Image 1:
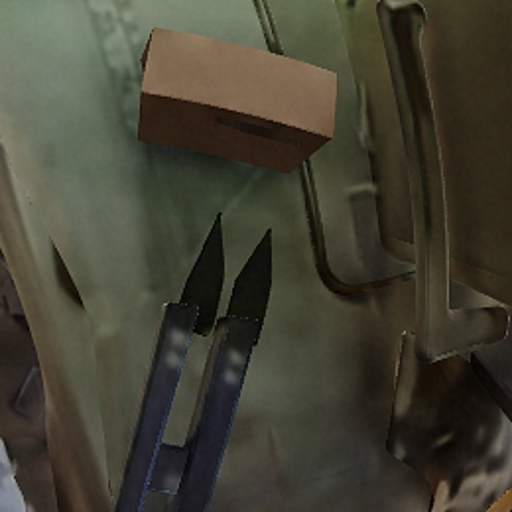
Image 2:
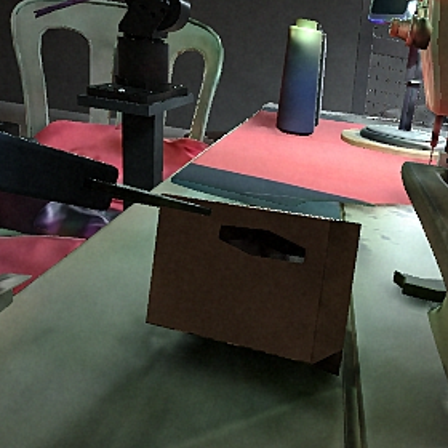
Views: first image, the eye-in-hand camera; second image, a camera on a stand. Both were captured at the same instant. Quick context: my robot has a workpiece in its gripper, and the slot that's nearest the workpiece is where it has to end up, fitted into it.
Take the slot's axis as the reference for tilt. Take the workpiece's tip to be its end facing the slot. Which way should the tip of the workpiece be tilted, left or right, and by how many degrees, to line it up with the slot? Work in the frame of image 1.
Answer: Left, 3 degrees
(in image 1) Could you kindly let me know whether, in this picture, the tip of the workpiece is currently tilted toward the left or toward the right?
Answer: The tip is tilted toward the right.
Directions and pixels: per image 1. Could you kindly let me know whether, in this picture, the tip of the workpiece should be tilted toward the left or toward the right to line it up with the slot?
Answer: The tip should be tilted toward the left.
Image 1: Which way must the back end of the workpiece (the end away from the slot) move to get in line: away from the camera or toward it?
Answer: Away from the camera
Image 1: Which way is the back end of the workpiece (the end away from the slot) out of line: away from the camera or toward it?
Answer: Toward it
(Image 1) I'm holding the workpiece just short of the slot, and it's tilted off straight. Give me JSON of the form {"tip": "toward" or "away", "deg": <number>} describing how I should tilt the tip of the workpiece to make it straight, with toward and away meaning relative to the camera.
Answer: {"tip": "toward", "deg": 6}
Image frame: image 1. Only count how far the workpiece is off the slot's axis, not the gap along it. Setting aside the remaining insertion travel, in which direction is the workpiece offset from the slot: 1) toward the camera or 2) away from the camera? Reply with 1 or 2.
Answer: 1
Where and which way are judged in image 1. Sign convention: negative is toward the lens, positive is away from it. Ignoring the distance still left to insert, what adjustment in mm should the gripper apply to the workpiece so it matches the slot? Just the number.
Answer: 7
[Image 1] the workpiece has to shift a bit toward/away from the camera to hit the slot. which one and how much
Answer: away, 7 mm
